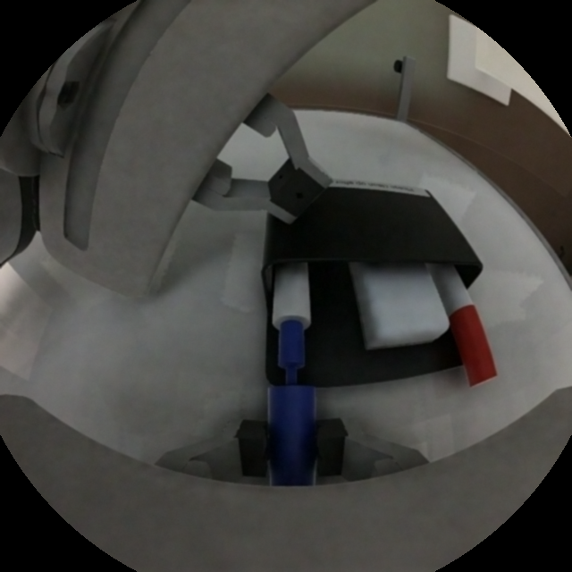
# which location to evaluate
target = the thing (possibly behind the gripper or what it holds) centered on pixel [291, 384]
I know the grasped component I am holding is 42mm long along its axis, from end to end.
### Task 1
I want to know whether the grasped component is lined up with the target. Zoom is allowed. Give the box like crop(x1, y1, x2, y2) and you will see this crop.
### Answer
crop(220, 350, 340, 470)
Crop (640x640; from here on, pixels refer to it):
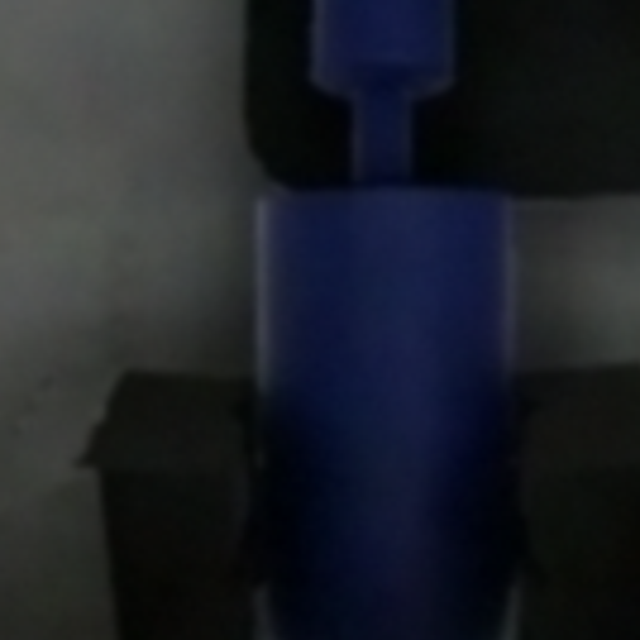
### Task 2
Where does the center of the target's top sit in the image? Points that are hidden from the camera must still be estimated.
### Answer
(382, 184)
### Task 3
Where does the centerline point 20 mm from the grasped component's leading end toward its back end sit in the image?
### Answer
(386, 460)
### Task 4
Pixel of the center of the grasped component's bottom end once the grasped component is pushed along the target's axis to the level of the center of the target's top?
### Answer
(384, 183)
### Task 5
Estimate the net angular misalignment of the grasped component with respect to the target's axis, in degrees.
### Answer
4
